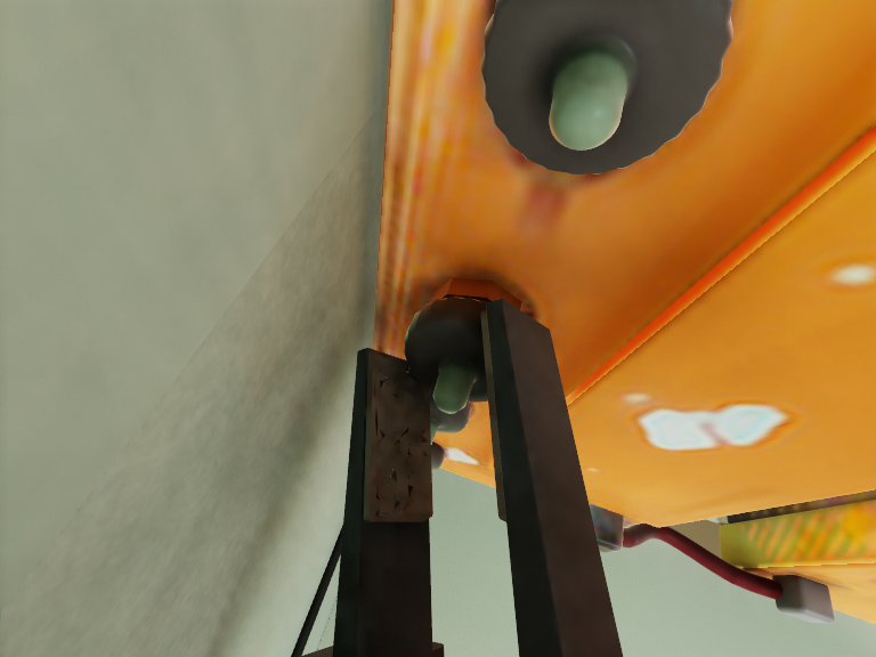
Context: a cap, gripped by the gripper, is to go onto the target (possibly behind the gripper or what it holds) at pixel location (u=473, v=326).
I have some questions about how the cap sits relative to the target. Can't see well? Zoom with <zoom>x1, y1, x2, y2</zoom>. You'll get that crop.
<zoom>360, 240, 550, 430</zoom>
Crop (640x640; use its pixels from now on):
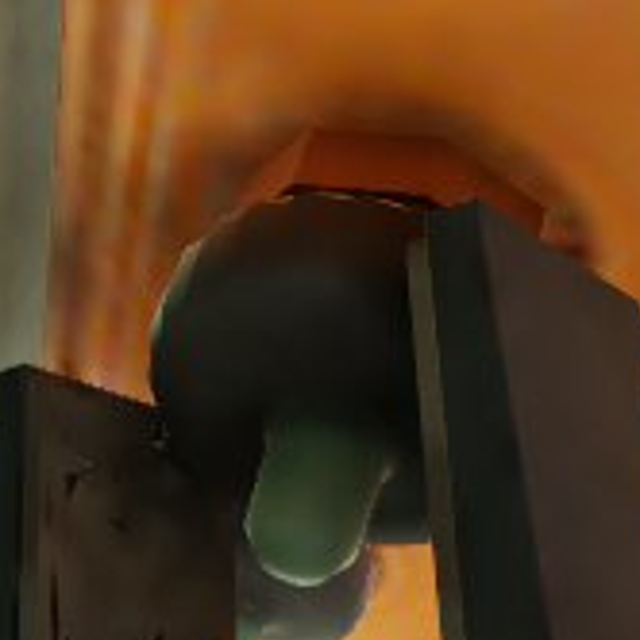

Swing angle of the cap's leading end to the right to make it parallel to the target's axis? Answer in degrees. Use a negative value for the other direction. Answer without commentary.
0

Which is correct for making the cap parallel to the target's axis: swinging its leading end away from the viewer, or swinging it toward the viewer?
Toward

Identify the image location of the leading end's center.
(361, 342)

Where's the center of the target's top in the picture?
(381, 291)

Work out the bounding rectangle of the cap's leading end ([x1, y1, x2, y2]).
[170, 185, 564, 474]

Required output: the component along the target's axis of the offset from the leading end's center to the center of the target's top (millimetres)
6

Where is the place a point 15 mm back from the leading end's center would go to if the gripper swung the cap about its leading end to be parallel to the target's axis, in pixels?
(316, 486)

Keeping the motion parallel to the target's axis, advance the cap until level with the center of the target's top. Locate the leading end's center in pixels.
(378, 289)
